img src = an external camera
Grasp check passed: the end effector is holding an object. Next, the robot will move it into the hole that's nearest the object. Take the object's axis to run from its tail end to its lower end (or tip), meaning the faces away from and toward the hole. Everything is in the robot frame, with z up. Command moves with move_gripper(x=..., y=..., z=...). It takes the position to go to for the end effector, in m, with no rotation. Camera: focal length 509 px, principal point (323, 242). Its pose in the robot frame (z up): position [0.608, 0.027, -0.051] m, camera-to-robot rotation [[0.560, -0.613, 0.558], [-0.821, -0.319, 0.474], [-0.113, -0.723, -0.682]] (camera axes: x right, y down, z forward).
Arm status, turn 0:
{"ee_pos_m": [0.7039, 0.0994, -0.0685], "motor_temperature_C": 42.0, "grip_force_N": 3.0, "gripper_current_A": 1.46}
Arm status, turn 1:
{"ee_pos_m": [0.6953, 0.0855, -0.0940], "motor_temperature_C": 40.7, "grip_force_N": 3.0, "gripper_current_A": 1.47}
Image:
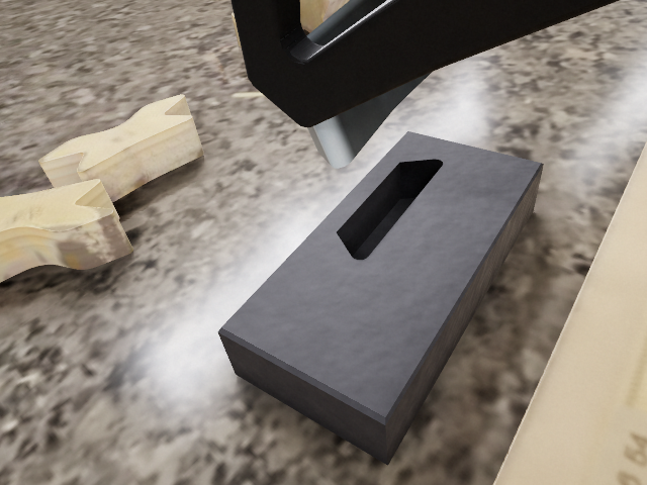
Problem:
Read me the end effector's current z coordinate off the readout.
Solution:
-0.0940 m

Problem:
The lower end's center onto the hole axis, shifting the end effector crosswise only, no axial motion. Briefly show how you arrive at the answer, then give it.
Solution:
Now at [0.6953, 0.0855, -0.0940]
Move by [0.0081, 0.0035, 0.0000]
x: 0.6953 + 0.0081 = 0.7034
y: 0.0855 + 0.0035 = 0.0890
z: -0.0940 + 0.0000 = -0.0940
Answer: move_gripper(x=0.7034, y=0.0890, z=-0.0940)

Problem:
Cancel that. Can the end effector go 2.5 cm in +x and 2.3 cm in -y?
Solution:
move_gripper(x=0.7203, y=0.0625, z=-0.0940)
